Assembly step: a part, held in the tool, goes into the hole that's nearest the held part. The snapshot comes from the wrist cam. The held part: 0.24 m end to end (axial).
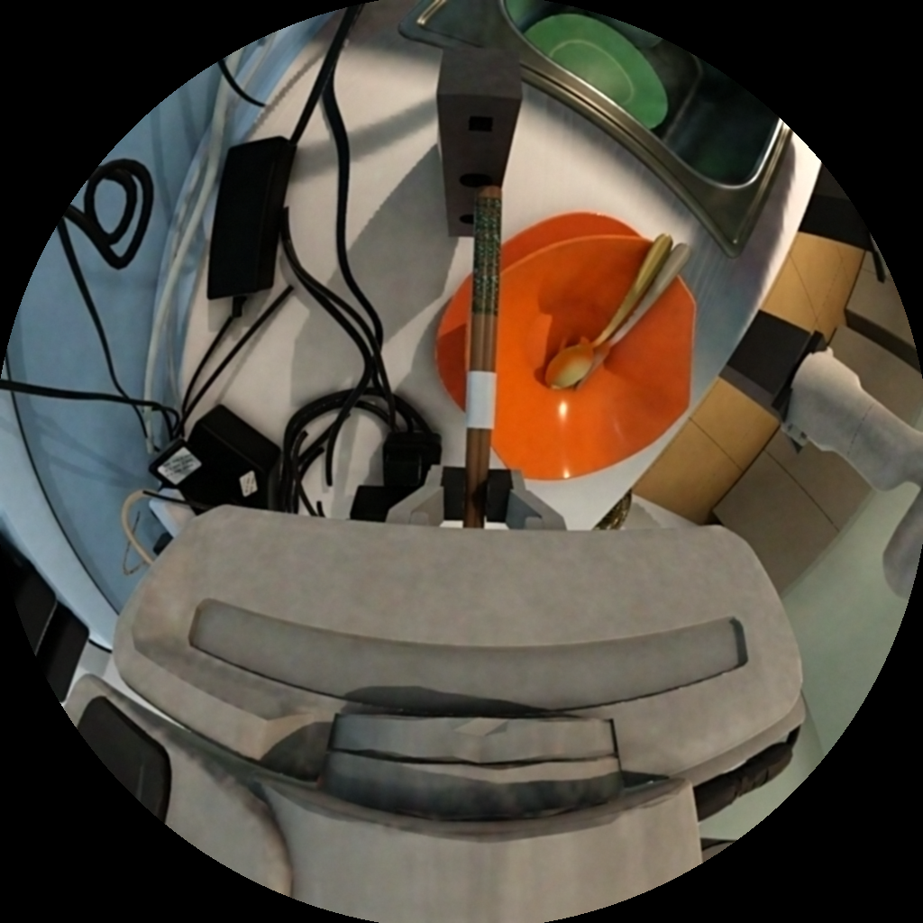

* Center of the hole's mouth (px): (476, 180)
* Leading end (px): (489, 190)
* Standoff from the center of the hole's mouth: 5 mm
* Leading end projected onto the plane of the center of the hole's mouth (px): (489, 183)

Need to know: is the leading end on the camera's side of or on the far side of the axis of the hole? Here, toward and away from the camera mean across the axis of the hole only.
Far side

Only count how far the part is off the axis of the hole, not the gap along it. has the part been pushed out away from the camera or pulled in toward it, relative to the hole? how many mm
pushed out away from the camera, 2 mm

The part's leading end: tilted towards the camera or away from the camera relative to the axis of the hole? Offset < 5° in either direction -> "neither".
Away

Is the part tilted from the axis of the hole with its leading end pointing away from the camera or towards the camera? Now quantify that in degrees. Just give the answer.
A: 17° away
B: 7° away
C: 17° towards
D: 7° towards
B

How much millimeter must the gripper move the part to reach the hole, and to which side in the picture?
7 mm to the left

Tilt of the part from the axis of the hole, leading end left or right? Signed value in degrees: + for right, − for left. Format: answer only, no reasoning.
0
